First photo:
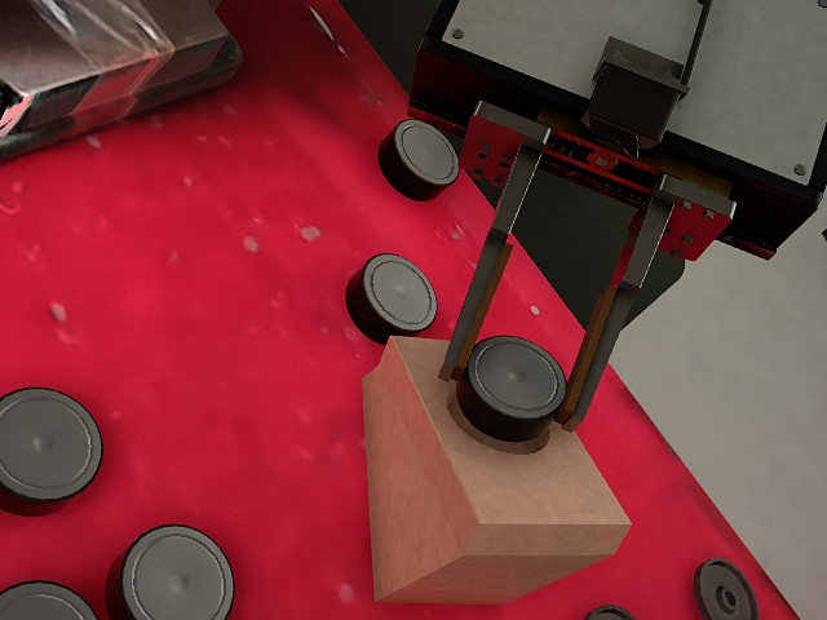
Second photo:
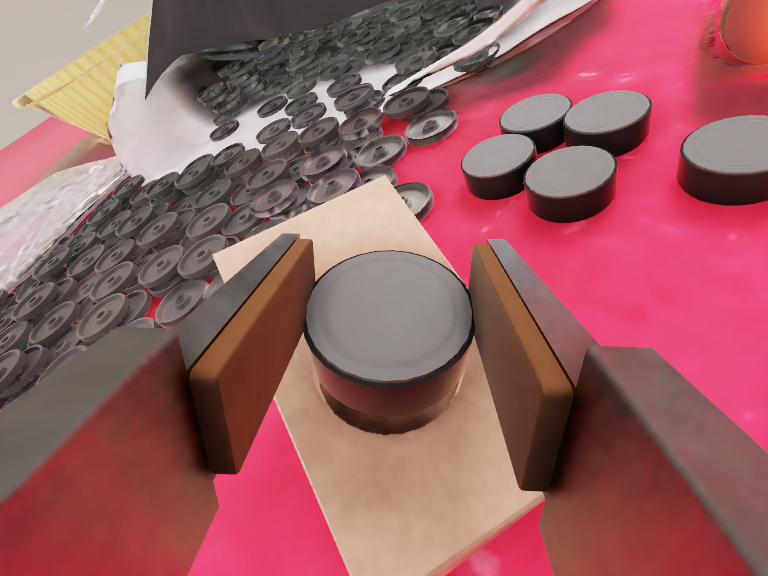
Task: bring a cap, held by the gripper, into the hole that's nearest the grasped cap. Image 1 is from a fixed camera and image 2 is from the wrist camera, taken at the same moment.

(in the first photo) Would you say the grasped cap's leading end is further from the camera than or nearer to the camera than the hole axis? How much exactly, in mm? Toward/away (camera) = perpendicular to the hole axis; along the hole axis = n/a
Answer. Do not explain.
Further, 0.3 mm

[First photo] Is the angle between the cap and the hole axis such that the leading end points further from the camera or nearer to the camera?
Further

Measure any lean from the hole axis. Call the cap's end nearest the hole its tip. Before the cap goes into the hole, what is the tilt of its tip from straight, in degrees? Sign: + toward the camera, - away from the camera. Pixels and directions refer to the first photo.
-17°
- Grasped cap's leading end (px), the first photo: (504, 401)
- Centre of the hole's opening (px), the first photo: (498, 416)
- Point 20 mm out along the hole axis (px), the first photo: (520, 370)
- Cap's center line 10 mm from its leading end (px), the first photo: (513, 383)
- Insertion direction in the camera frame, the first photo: [-0.32, 0.81, 0.50]
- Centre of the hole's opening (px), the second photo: (387, 352)
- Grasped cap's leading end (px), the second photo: (389, 346)
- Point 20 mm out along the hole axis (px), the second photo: (385, 323)
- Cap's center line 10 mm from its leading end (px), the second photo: (388, 319)
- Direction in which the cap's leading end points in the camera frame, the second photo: [0.01, 0.67, 0.74]
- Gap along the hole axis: 6.4 mm
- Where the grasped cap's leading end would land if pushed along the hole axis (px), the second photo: (389, 354)
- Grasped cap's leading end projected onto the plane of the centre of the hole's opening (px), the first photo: (497, 415)

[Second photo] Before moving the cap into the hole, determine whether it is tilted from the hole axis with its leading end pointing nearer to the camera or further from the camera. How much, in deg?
Nearer, 16 deg

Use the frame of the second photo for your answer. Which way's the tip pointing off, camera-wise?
Toward the camera.

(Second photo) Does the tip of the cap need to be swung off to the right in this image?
Yes.

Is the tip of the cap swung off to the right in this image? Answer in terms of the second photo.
No.
